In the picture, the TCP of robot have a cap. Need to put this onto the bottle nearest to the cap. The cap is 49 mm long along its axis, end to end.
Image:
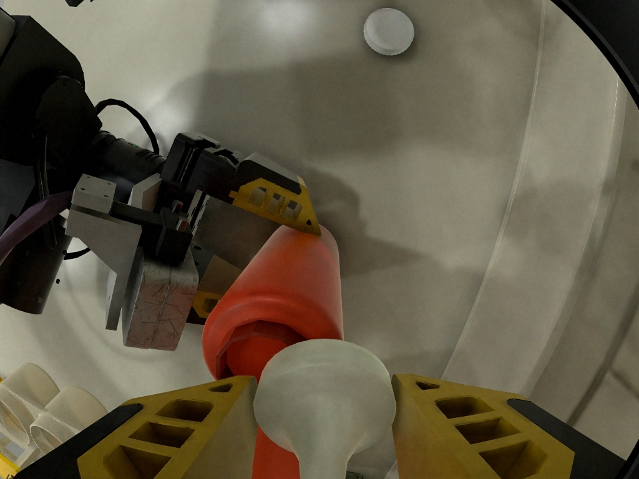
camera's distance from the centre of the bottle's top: 11.4 cm
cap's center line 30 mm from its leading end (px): (322, 468)
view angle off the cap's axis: 41°
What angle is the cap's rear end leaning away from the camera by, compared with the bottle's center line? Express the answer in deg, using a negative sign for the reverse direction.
1
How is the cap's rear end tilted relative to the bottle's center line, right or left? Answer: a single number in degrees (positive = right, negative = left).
0
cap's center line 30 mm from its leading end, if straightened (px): (322, 466)
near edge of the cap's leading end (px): (337, 337)
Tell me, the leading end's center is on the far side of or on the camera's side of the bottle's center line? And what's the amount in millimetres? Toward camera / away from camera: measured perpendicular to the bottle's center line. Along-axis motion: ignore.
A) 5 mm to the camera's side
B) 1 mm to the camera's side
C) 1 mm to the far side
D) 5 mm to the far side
A
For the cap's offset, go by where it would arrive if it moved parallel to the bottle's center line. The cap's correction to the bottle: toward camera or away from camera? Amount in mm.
Away from camera, 5 mm.
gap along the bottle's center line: 7 mm
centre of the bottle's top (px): (264, 377)
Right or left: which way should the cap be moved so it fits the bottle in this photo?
left
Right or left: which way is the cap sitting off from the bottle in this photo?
right
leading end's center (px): (325, 390)
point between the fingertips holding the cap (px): (324, 391)
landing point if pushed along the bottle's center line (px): (325, 376)
